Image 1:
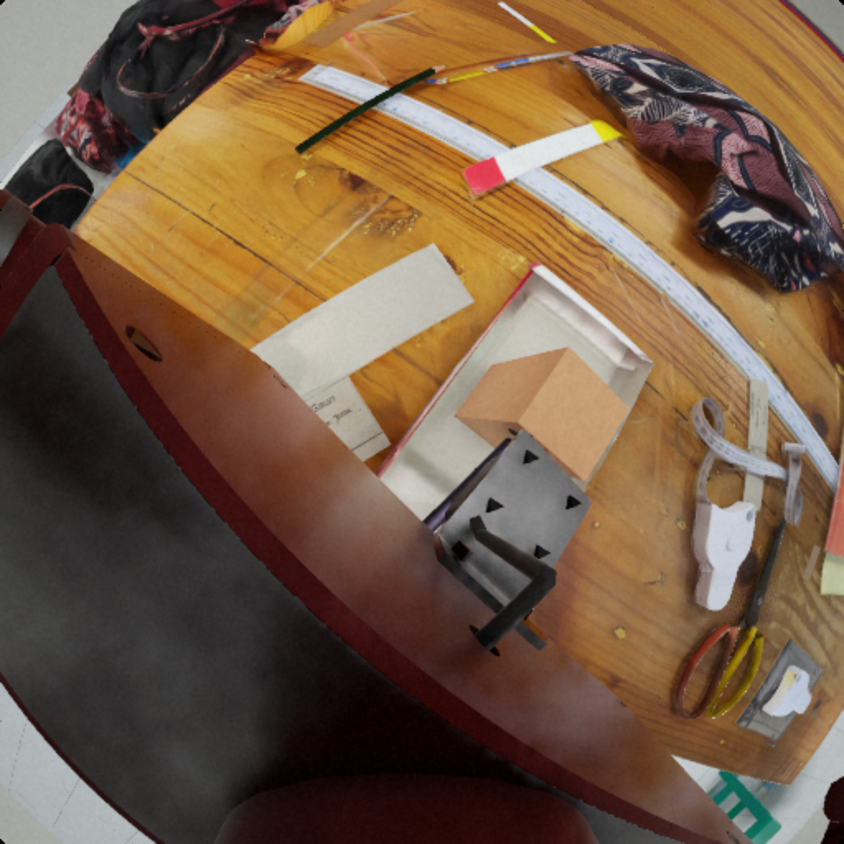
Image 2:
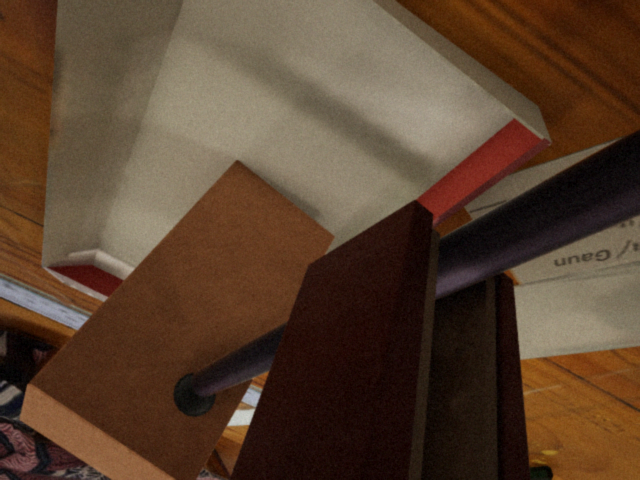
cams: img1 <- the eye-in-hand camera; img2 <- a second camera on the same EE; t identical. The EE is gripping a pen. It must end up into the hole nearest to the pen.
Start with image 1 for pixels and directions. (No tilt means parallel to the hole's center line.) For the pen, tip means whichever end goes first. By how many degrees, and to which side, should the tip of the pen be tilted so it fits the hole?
8° to the left
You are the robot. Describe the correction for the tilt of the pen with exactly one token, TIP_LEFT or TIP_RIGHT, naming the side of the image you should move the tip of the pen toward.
TIP_LEFT
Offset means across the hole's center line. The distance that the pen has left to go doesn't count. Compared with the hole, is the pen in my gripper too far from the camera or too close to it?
It's too far from the camera.
